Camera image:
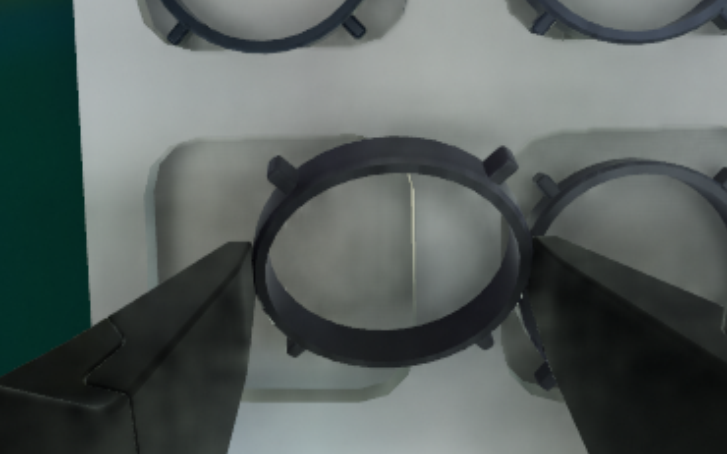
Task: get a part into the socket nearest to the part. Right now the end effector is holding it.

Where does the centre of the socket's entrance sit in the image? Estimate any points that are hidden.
x=279, y=270
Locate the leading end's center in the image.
x=388, y=246
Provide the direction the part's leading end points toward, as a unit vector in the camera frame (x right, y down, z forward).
[-0.01, -0.53, 0.84]
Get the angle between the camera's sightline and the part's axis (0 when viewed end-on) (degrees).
41
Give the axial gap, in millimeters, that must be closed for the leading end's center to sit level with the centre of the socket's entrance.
11.5 mm
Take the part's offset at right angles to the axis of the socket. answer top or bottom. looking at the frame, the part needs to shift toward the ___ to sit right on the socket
bottom
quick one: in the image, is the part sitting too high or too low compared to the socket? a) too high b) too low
a
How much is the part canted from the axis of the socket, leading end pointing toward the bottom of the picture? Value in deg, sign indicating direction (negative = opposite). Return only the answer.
-28
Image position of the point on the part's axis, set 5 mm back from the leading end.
x=390, y=266
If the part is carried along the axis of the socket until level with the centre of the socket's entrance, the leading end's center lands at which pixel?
x=385, y=233
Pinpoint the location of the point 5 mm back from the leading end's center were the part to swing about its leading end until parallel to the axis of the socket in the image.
x=389, y=253
